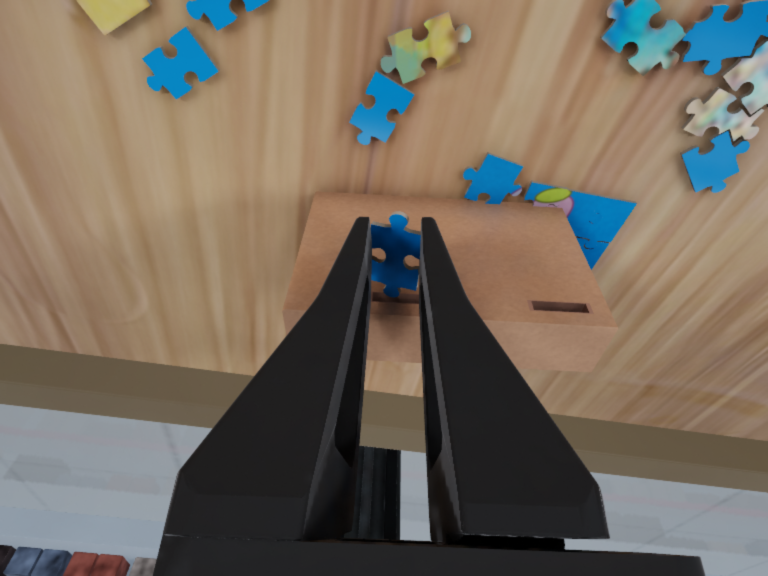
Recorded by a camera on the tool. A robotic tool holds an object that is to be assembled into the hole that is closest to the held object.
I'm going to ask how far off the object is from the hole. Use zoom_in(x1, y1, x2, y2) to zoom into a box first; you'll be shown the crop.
zoom_in(330, 210, 480, 360)
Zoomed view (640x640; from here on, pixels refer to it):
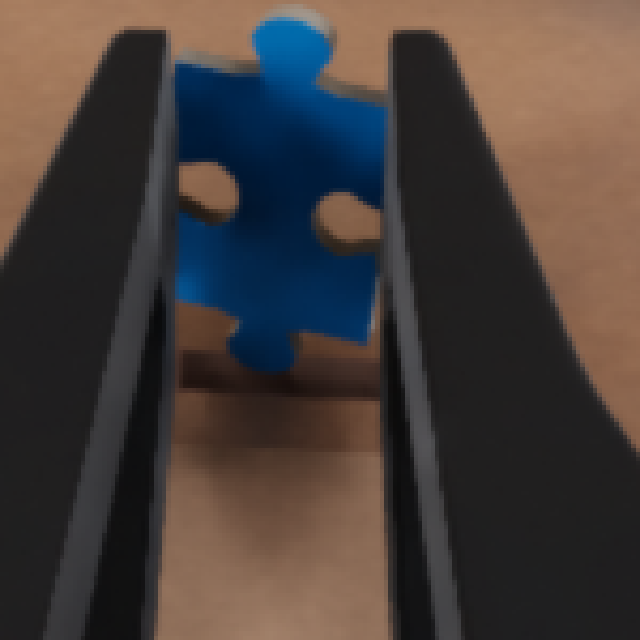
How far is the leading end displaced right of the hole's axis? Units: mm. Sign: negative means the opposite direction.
-2.7
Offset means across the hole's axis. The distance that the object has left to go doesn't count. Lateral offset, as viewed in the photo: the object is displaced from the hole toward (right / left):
Left
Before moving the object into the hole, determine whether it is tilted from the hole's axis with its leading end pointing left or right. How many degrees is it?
Left, 1°
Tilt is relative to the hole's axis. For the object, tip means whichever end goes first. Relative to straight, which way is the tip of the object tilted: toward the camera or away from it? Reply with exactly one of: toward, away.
toward
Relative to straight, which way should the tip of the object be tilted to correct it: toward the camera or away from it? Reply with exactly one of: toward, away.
away
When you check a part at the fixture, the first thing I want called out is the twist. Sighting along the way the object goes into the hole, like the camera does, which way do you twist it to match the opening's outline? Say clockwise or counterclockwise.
counterclockwise
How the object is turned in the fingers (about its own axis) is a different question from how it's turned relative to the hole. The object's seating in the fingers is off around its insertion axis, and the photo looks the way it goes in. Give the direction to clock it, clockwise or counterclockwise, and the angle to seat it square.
counterclockwise, 14°
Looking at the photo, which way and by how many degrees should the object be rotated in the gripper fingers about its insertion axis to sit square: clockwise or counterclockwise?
counterclockwise, 14°
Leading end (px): (262, 364)
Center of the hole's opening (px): (298, 375)
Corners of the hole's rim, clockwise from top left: (181, 350), (414, 363), (416, 402), (178, 389)
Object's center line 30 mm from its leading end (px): (297, 12)
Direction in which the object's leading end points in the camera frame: [-0.06, 0.74, 0.67]
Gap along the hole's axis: 1.1 mm
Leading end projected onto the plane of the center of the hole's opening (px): (261, 374)
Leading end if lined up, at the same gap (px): (299, 365)
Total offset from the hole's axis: 2.7 mm
